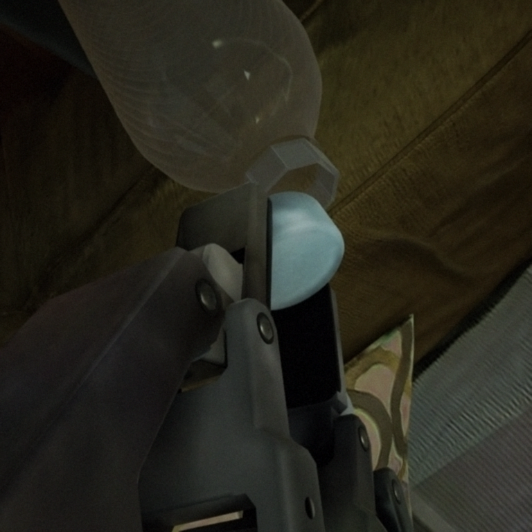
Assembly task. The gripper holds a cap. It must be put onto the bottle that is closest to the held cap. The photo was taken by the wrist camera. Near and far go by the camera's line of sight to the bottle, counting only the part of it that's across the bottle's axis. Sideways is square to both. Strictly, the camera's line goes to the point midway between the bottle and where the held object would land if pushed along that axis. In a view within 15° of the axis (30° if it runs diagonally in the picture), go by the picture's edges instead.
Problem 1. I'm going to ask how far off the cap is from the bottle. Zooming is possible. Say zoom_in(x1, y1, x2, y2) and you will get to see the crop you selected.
zoom_in(100, 80, 380, 360)
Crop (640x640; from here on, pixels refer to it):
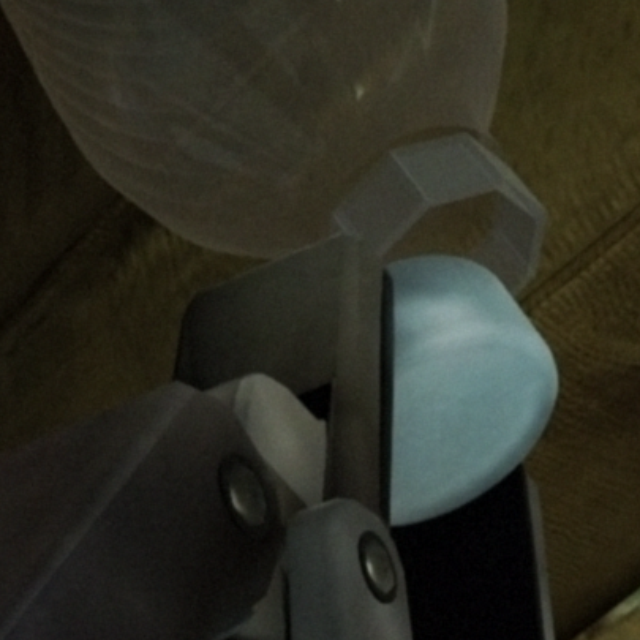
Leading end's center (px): (391, 359)
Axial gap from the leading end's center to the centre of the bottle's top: 4.1 mm

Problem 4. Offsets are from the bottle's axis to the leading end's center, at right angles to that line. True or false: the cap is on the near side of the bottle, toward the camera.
False

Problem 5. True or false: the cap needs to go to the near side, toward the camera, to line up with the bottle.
True
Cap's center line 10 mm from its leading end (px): (429, 419)
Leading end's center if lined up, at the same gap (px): (471, 293)
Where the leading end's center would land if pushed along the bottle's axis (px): (376, 335)
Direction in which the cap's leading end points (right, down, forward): [-0.41, -0.69, 0.60]
